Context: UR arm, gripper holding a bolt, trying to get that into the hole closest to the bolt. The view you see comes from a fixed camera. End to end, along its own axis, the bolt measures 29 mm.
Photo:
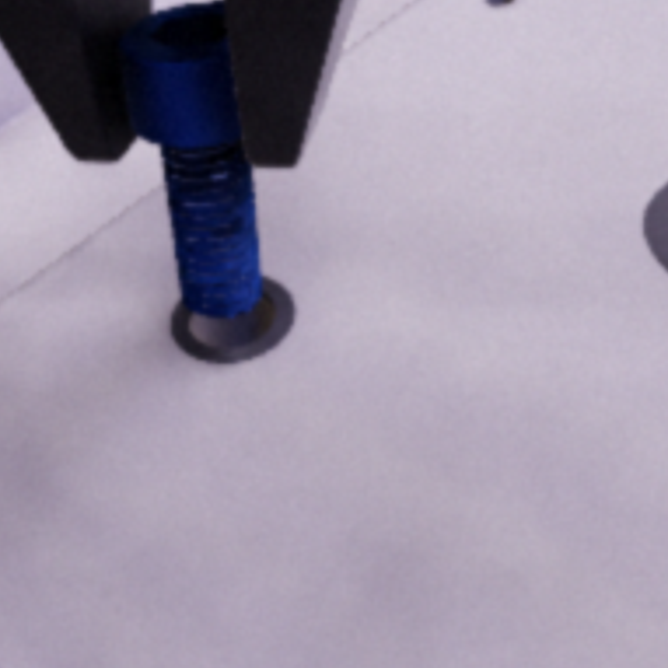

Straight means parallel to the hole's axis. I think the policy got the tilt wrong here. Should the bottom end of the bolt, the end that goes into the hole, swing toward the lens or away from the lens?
away
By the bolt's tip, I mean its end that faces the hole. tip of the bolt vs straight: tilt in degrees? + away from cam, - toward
-6°
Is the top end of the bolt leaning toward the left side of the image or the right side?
Right side
